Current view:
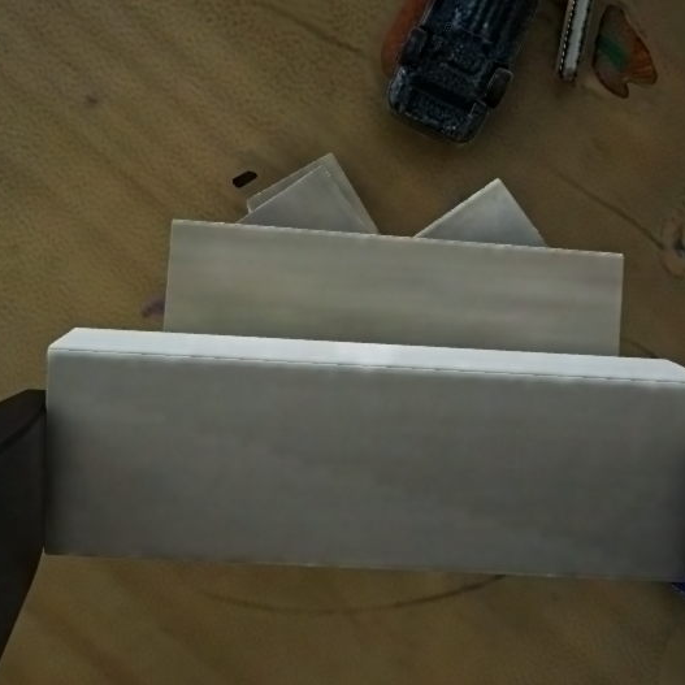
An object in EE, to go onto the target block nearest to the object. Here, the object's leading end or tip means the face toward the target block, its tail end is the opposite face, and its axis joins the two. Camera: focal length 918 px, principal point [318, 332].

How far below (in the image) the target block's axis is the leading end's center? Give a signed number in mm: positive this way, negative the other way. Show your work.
Leading end at [368, 435], target block at [395, 309]
Gap along the axis ≈ 31.0 mm
Pushed straight on, it lands at [350, 425]
Its miss has a component of 116.6 px toward the bottom of the picture
Scale that way ≈ 6.13 px/mm
Offset = 116.6 / 6.13 = 19.0 mm
Final answer: 19.0

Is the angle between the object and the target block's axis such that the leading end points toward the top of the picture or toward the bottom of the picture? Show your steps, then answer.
Leading end at [368, 435]
10 mm back along its center line: [375, 458]
If it were straight, that would be at [376, 440]
The difference has a component of 18.7 px toward the bottom of the picture
At about 8.52 px/mm, that's 18.7 / 8.52 = 2.2 mm
Its tail end leans asin(2.2 / 10) = 13° that way, so its leading end points toward the top of the picture
Final answer: up

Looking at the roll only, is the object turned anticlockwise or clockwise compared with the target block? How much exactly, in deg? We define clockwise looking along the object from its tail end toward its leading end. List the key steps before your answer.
Across its leading end, its midline runs from [73, 421] to [654, 450]
Matched to the target block, that would run from [73, 415] to [654, 455]
So it's rolled about 1° anticlockwise
Final answer: anticlockwise, 1°
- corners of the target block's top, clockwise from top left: [170, 215], [626, 251], [618, 402], [157, 369]
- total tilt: 13°
